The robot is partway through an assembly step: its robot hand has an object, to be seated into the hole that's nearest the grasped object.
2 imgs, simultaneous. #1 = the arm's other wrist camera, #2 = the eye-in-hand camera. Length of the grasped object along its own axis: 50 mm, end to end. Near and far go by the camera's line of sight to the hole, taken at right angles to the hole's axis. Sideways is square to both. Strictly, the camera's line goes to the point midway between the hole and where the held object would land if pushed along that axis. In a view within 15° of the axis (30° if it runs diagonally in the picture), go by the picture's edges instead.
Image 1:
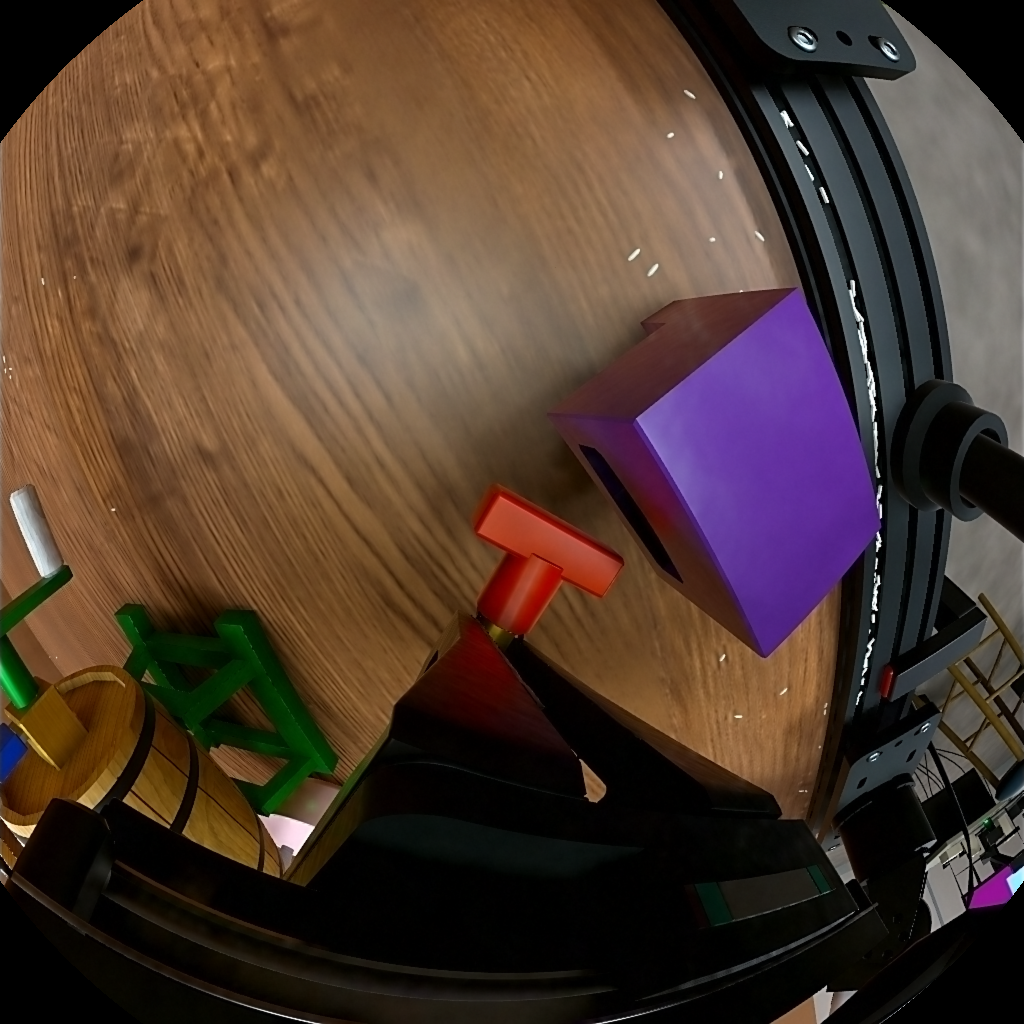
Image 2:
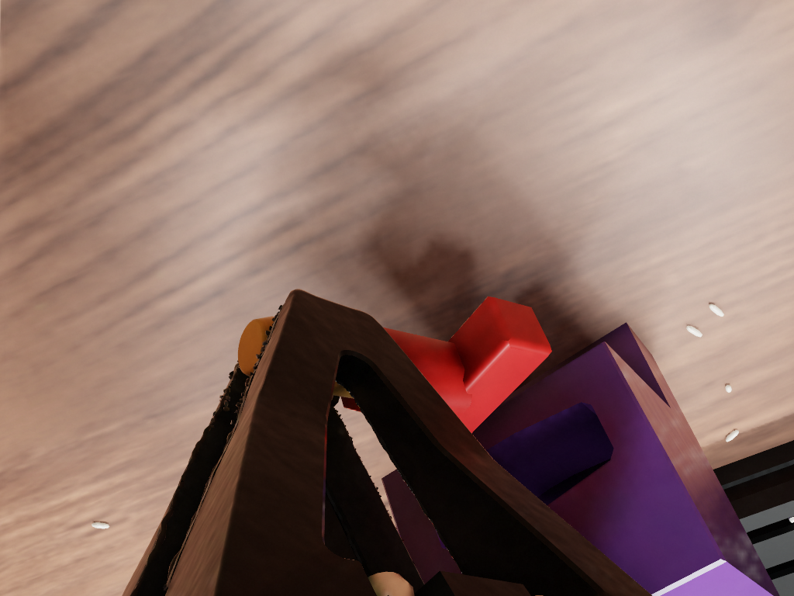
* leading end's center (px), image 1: [561, 521]
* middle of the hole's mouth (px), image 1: [633, 516]
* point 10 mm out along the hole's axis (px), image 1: [600, 544]
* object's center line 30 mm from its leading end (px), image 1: [500, 620]
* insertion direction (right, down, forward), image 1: [0.78, -0.63, -0.01]
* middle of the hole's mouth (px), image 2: [515, 477]
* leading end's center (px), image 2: [484, 391]
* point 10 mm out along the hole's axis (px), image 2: [491, 462]
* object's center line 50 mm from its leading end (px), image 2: [251, 346]
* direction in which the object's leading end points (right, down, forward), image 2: [0.80, 0.20, 0.56]
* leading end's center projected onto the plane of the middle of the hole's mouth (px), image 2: [514, 412]
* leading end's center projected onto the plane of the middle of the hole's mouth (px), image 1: [601, 488]

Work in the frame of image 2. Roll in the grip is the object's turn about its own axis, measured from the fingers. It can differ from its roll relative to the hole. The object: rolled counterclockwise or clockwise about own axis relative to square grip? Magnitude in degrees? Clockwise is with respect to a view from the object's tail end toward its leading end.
0°

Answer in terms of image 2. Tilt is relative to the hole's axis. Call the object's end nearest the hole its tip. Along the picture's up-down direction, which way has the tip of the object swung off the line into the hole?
Upward

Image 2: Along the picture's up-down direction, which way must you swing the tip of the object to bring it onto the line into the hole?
Downward

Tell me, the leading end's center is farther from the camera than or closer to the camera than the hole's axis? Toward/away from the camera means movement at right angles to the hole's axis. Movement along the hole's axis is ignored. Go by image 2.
farther

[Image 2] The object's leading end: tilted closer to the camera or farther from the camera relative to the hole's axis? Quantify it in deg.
closer, 12°

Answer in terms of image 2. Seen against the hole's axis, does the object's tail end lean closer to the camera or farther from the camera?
farther

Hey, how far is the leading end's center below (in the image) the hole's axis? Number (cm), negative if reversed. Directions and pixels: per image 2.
-1.1

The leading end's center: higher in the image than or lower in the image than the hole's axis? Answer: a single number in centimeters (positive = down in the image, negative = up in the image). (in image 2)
-1.1

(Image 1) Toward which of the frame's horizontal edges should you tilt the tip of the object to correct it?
Toward the bottom edge
